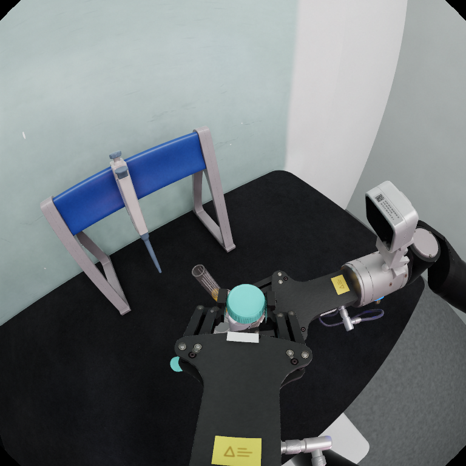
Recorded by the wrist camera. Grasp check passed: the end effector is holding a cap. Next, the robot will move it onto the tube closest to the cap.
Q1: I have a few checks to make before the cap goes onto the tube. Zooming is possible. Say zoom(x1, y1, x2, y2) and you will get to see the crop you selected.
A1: zoom(190, 280, 290, 380)
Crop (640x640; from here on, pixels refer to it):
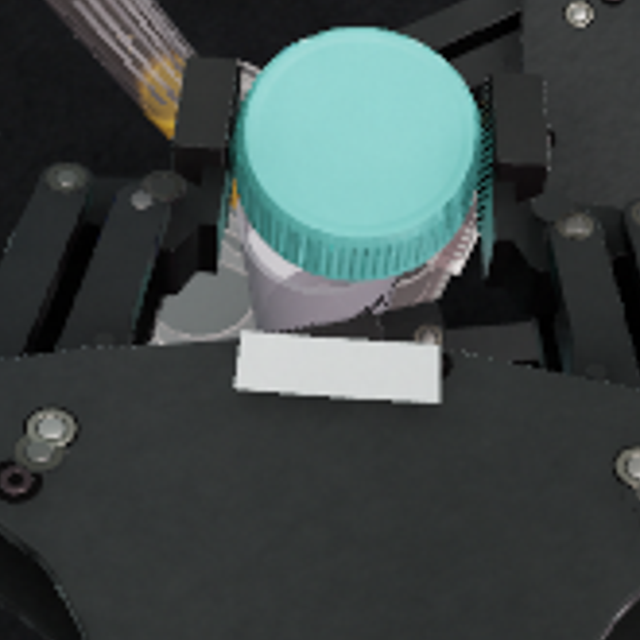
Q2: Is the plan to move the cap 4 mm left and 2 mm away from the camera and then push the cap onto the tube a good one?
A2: Not yet. Tilt the cap's top 3° toward the camera, pivoting on its bottom. Then make that move, and push it straight on.
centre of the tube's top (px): [324, 211]
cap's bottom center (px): [355, 168]
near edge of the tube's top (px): [316, 295]
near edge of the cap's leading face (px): [345, 281]
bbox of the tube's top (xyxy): [236, 131, 412, 295]
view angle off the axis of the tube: 18°
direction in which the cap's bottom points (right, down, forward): [0.00, 0.66, 0.75]
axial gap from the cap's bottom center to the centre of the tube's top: 27 mm
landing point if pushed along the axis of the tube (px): [348, 224]
